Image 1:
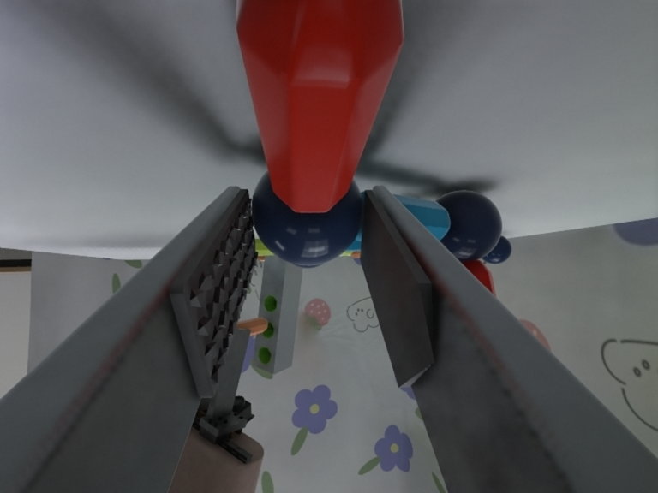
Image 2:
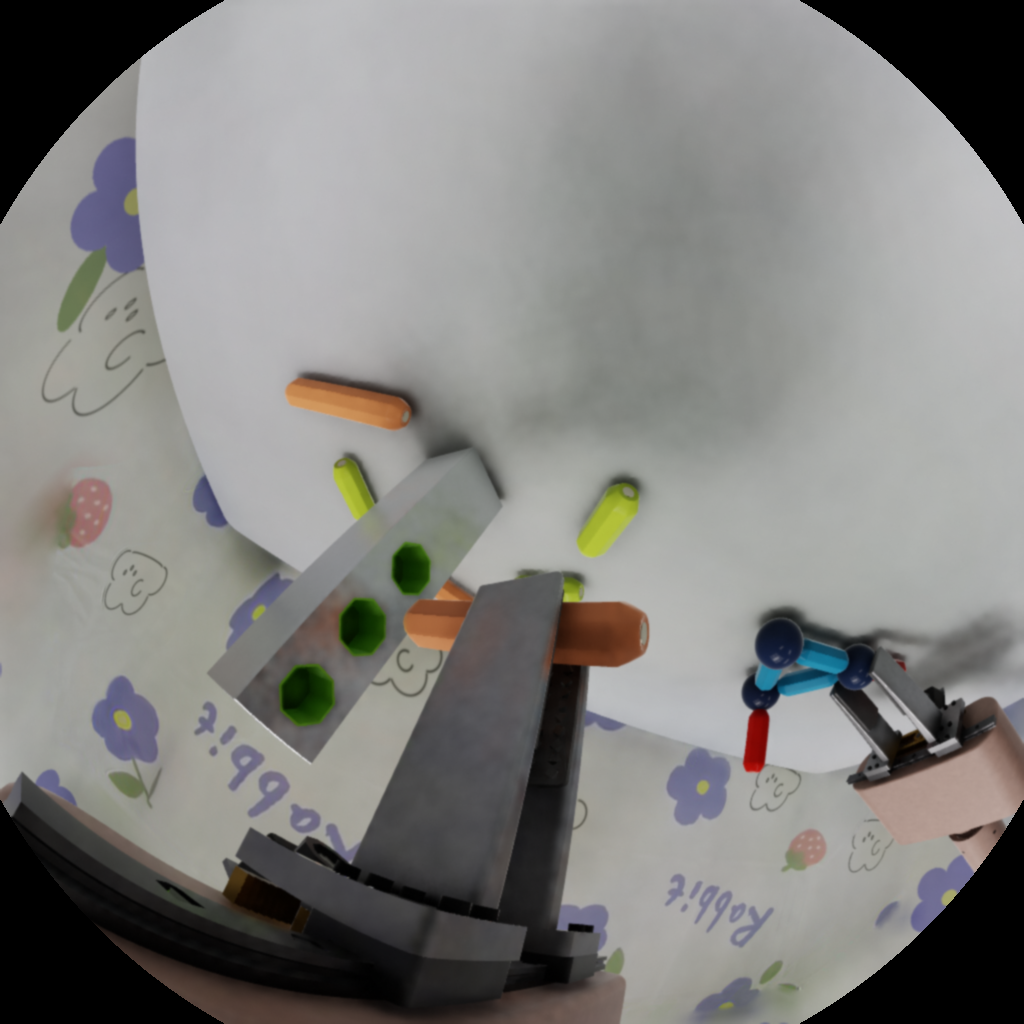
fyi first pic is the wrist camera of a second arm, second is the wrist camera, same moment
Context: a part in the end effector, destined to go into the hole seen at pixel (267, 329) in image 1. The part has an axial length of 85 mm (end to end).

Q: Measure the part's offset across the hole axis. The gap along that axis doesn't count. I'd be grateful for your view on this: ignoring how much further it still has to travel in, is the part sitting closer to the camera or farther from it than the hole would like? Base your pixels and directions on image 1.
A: closer
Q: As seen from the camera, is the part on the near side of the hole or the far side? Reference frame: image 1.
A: near
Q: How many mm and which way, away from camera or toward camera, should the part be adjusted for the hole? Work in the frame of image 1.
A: 11 mm away from the camera.
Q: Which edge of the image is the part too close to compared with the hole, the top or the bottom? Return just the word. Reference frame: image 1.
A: top
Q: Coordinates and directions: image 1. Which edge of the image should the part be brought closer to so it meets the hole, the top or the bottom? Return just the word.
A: bottom
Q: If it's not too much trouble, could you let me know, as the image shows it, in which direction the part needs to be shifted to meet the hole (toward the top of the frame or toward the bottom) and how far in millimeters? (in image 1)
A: Toward the bottom of the frame, 8 mm
